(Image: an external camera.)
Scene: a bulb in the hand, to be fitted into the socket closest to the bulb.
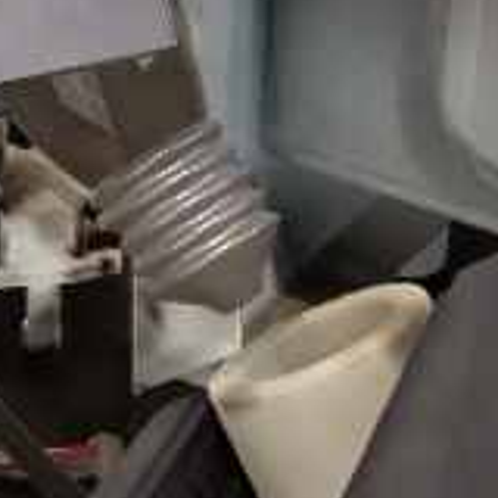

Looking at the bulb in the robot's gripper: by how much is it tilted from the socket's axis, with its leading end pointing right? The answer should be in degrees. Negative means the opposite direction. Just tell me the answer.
6.9
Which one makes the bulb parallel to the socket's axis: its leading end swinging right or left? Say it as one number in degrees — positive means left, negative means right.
6.9
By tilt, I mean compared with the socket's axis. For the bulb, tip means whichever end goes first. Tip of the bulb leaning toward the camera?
Yes
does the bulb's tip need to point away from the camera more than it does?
yes
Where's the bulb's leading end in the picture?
[245, 305]
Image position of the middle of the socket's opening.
[315, 337]
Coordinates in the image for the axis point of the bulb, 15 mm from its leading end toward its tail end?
[155, 162]
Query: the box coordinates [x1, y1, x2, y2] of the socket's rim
[237, 296, 393, 379]
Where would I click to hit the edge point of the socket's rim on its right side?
[392, 300]
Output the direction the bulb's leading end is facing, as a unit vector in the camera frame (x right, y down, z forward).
[0.53, 0.85, 0.06]
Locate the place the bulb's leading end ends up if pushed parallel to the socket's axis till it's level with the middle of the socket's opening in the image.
[269, 356]
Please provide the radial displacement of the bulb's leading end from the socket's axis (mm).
4.5
